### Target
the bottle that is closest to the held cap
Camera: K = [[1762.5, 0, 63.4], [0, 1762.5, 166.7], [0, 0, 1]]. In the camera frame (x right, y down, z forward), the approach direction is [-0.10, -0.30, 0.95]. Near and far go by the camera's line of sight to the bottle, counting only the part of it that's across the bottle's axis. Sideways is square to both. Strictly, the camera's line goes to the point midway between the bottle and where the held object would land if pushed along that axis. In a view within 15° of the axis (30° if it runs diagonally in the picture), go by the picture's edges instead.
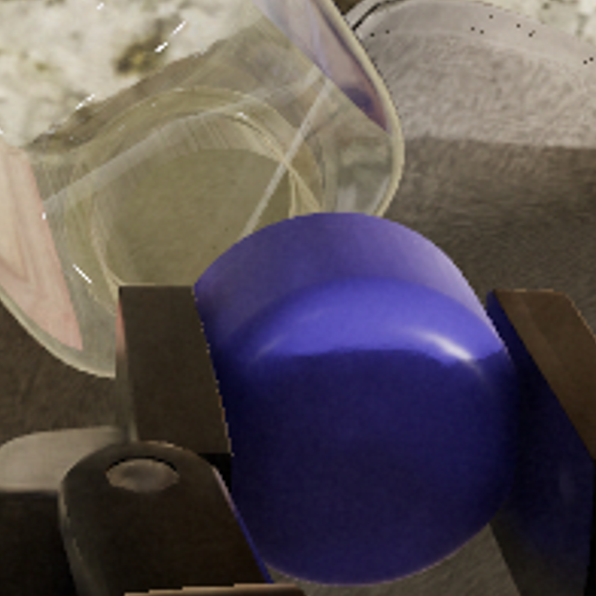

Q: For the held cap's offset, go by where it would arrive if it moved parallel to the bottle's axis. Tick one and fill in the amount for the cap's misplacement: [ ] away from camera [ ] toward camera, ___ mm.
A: Away from camera, 3.9 mm
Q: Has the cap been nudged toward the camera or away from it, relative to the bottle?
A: Away from it
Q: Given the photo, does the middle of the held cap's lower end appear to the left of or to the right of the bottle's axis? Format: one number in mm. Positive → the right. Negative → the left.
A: 4.6
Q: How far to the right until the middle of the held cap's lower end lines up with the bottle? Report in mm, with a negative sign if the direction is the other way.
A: -4.6
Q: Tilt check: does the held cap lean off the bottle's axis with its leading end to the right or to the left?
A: Right
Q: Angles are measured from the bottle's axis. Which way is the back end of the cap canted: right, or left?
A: It's canted left.
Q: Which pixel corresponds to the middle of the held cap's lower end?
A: (325, 359)
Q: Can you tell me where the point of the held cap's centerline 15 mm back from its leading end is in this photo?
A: (354, 429)
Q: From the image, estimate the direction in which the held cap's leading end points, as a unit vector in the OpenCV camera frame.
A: [-0.03, -0.32, 0.95]
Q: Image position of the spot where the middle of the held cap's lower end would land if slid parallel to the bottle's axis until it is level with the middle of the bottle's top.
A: (268, 263)
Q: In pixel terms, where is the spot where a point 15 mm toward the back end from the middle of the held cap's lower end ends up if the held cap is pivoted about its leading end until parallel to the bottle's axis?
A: (365, 425)
